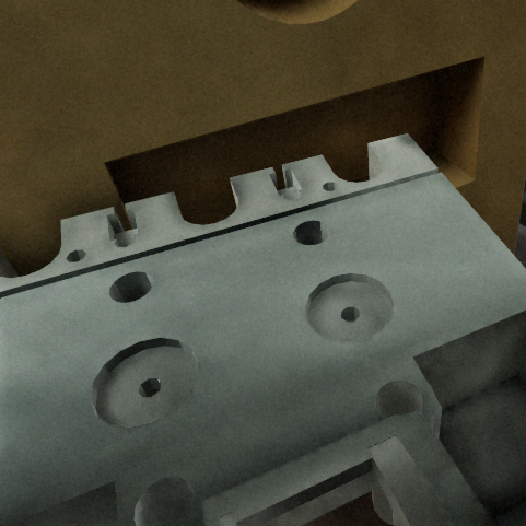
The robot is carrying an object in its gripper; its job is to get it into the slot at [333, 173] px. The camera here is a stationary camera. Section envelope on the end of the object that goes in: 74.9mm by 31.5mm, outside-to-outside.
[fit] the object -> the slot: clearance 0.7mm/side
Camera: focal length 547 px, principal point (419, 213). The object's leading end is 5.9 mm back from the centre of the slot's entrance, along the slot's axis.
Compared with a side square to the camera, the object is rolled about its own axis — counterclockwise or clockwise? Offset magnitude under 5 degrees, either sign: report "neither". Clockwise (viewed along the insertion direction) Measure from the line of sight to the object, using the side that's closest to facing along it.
neither
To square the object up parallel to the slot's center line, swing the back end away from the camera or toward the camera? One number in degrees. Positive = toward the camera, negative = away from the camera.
1
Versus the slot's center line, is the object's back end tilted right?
no
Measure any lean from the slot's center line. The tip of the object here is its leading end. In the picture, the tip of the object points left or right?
right
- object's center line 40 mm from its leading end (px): (285, 442)
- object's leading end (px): (221, 250)
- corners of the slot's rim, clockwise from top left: (103, 162), (484, 56), (475, 180), (164, 304)
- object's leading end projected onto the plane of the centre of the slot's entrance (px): (211, 233)
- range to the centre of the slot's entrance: 11.4 cm
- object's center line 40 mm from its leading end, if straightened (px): (314, 418)
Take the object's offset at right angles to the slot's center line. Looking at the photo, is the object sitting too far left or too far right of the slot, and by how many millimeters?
Too far left, 25.8 mm
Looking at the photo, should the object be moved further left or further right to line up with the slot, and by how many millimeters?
Further right, 25.8 mm
